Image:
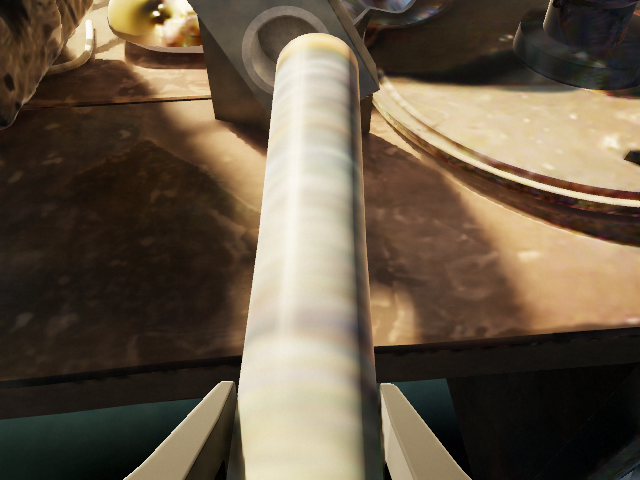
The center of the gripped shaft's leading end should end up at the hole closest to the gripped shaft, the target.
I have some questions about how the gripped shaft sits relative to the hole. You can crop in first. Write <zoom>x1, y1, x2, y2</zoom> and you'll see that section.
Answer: <zoom>150, 0, 520, 370</zoom>
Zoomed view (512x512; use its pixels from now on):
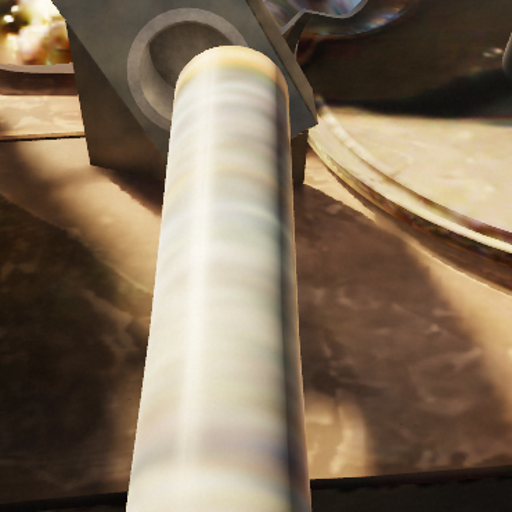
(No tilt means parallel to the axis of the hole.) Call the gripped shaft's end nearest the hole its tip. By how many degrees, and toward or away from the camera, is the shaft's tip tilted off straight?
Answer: 12 degrees, toward the camera.
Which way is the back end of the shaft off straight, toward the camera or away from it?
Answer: Away from the camera, by 12°.
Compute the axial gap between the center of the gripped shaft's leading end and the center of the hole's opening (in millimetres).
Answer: 23.6 mm
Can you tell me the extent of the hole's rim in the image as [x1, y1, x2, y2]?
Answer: [138, 21, 242, 125]
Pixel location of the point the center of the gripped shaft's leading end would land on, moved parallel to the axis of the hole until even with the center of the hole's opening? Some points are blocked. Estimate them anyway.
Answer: [233, 66]
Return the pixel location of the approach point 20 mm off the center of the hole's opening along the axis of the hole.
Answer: [185, 101]
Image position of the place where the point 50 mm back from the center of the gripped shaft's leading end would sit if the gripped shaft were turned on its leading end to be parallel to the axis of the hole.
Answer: [225, 187]
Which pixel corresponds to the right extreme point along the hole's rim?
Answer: [242, 83]
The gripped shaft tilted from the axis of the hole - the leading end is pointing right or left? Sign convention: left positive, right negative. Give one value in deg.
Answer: +2
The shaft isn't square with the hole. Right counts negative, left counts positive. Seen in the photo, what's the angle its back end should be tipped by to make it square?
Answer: 2°
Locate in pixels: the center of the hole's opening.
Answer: [190, 75]
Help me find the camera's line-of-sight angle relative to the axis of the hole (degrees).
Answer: 19°
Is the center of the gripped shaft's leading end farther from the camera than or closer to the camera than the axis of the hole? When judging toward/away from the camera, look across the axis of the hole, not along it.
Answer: Closer
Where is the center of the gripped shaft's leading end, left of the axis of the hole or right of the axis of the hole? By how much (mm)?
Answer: Right, 11.3 mm
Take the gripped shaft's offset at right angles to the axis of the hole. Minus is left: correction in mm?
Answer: -11.3 mm
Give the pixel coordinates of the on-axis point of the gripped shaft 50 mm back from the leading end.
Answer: [227, 232]
